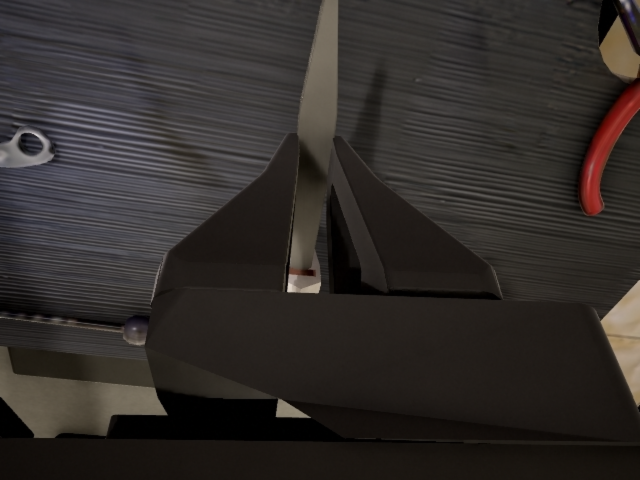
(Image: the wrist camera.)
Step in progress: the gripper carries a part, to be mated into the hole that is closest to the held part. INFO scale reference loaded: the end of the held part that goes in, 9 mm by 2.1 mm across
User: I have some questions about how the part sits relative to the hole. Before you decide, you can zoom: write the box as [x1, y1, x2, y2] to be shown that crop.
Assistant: [240, 190, 350, 300]
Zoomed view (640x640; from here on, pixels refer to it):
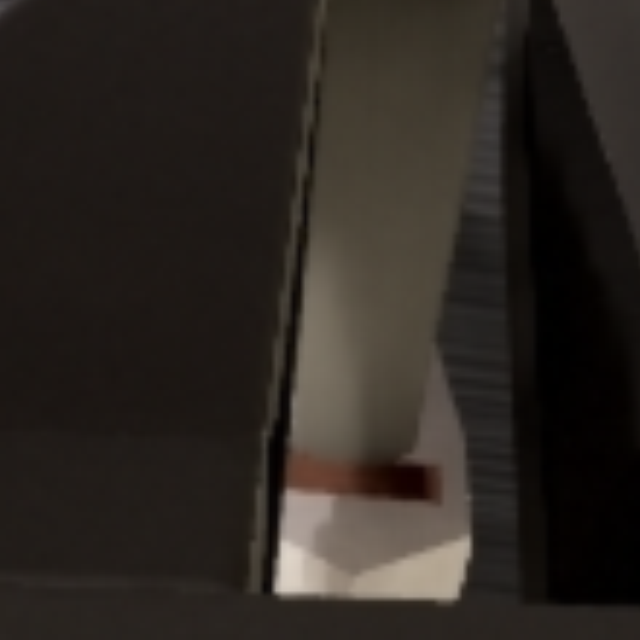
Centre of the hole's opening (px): (350, 476)
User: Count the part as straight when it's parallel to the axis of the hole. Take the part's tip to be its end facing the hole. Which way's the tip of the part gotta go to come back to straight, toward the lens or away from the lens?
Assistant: Toward
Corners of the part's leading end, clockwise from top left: (292, 436), (413, 441), (413, 465), (292, 460)
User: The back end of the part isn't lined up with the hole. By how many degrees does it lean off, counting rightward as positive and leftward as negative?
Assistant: -3.4°
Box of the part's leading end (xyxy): [292, 436, 413, 465]
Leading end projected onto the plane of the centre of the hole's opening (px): (351, 457)
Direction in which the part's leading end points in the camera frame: [-0.09, 0.63, 0.77]
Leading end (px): (352, 450)
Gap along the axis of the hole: 1 mm
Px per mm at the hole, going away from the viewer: 10.8
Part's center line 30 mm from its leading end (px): (386, 139)
